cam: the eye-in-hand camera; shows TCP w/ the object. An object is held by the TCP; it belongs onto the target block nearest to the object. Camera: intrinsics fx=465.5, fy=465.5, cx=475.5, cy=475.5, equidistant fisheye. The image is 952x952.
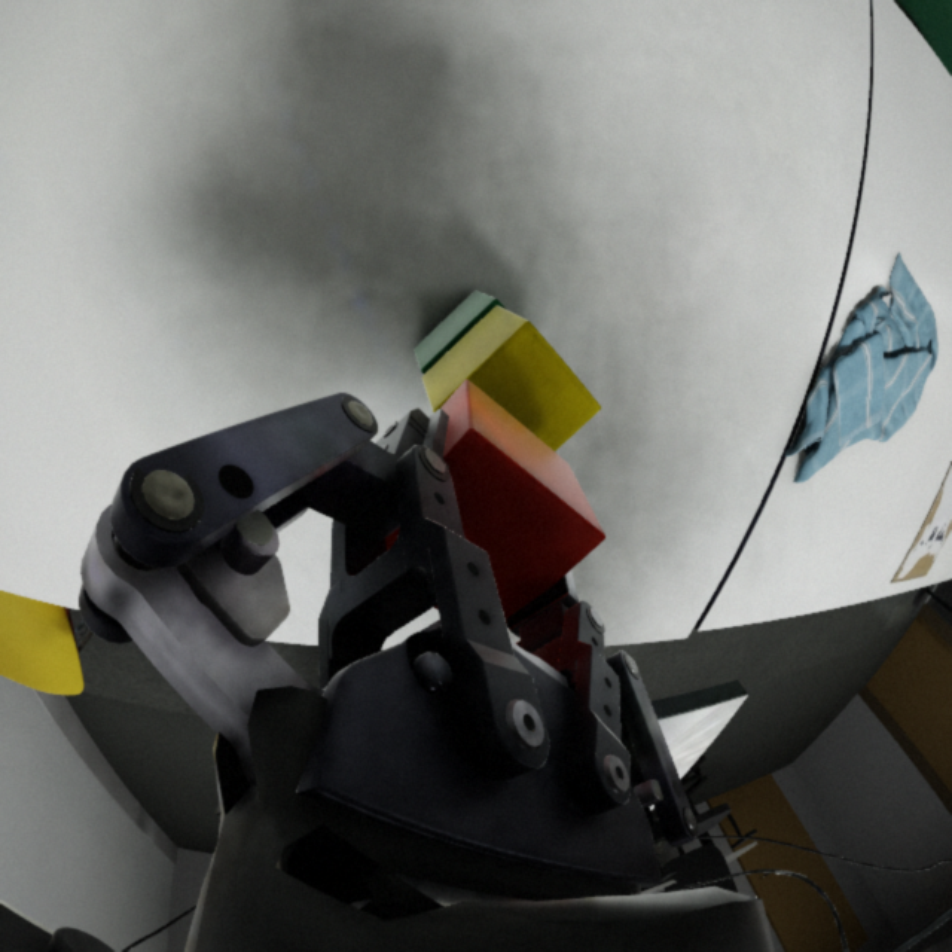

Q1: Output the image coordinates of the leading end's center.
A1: x=474, y=471
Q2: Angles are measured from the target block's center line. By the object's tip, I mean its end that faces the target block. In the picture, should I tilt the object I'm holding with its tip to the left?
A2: Yes
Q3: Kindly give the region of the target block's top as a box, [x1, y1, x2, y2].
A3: [431, 319, 603, 489]
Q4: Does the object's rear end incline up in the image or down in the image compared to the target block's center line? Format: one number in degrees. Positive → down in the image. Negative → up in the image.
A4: -1.8
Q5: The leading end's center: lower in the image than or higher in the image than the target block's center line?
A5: Lower
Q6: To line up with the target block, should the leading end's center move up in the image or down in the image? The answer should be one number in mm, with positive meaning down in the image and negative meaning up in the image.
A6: -17
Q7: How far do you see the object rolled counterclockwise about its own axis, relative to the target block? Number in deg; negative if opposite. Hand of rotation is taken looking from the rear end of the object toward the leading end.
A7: +6.3
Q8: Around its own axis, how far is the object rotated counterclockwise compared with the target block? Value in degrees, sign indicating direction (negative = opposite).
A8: +6.3
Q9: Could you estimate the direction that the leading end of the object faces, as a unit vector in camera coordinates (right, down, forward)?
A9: [-0.04, -0.44, 0.90]
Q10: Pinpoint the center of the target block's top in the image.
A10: x=522, y=409
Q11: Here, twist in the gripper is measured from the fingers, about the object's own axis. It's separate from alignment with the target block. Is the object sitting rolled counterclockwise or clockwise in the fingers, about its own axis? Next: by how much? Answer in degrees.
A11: Counterclockwise, 7.3 deg
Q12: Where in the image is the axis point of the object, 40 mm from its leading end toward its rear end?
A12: x=479, y=532
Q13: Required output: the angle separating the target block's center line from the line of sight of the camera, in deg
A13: 25.8 deg
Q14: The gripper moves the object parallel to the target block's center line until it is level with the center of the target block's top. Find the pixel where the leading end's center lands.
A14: x=466, y=453
